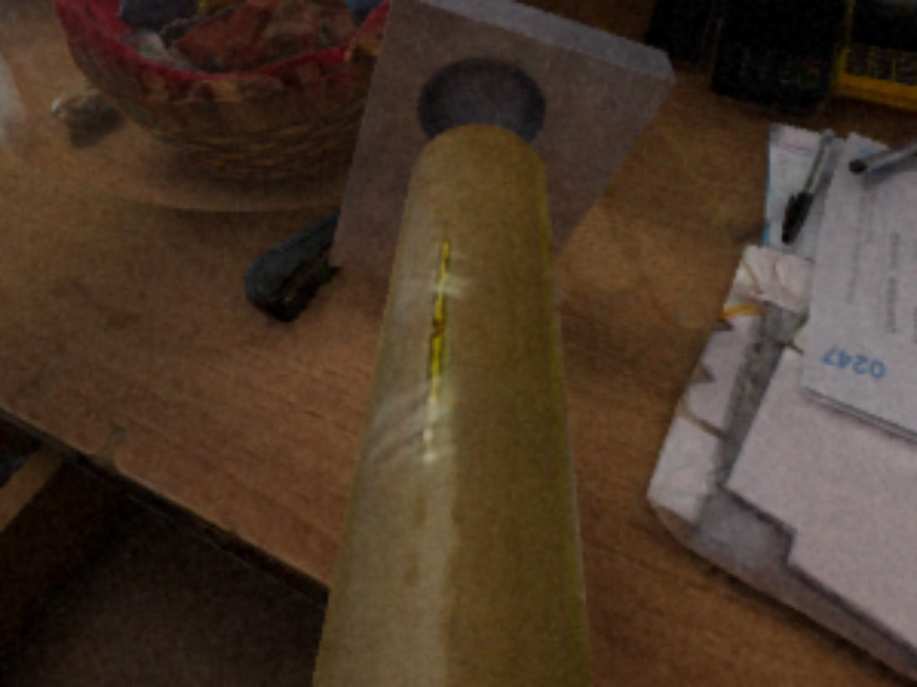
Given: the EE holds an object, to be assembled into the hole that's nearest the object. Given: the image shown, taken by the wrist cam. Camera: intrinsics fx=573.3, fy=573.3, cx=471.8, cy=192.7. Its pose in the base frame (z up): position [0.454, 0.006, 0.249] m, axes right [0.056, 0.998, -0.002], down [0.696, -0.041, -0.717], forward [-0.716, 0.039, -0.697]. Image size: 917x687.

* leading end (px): [479, 176]
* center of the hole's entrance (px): [481, 113]
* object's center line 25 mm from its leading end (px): [476, 231]
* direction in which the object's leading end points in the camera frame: [0.04, -0.65, 0.76]
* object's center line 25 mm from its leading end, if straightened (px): [477, 235]
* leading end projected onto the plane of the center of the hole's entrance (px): [481, 111]
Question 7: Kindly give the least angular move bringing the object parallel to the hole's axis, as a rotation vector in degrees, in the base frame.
[0, 4, 0]
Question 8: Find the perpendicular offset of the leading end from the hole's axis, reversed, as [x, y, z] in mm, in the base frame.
[0.0, -0.2, -0.8]
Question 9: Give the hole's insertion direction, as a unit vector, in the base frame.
[-1.00, 0.09, 0.00]
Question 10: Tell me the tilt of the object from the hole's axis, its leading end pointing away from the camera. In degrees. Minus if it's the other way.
4
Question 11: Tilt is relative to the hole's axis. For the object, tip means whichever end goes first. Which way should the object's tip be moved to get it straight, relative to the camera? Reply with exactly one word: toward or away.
toward
